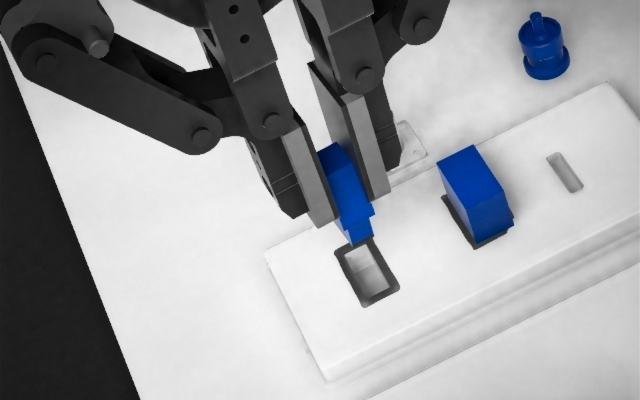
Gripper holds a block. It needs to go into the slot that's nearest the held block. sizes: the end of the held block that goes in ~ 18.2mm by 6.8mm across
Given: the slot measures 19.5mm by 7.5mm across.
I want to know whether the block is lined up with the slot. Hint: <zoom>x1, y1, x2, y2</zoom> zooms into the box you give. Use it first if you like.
<zoom>260, 120, 480, 340</zoom>
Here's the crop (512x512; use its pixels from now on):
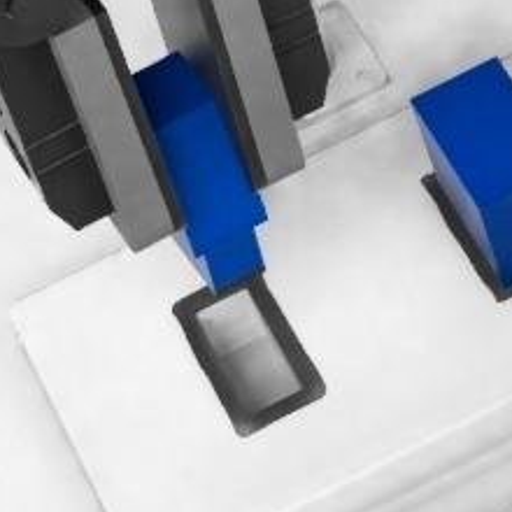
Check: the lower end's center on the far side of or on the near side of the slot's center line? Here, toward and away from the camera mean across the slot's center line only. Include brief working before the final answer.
Lower end at (206, 237), slot at (247, 348)
Gap along the axis ≈ 23.2 mm
Pushed straight in, it lands at (254, 351)
Its miss has a component of 5.3 px to the near side
Scale that way ≈ 6.21 px/mm
Offset = 5.3 / 6.21 = 0.9 mm
Answer: Near side
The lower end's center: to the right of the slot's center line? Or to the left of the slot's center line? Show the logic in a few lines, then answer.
Lower end at (206, 237), slot at (247, 348)
Gap along the axis ≈ 23.2 mm
Pushed straight in, it lands at (254, 351)
Its miss has a component of 5.3 px right
Scale that way ≈ 8.06 px/mm
Offset = 5.3 / 8.06 = 0.7 mm
Answer: Right
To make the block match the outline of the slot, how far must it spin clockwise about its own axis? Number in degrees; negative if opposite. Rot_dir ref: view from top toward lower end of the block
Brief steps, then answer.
Across its lower end, its midline runs from (181, 250) to (230, 224)
Matched to the slot, that would run from (180, 248) to (232, 226)
So it's rolled about 6° counterclockwise
Answer: 6
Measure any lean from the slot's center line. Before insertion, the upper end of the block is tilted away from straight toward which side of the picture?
Right
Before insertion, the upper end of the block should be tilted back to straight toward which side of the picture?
Left
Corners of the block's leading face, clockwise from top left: (147, 204), (195, 178), (266, 271), (217, 297)
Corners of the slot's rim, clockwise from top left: (191, 309), (245, 283), (304, 388), (249, 416)
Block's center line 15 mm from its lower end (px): (181, 155)
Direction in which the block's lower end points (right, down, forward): [0.20, 0.65, 0.73]
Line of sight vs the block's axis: 42°
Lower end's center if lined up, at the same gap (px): (199, 234)
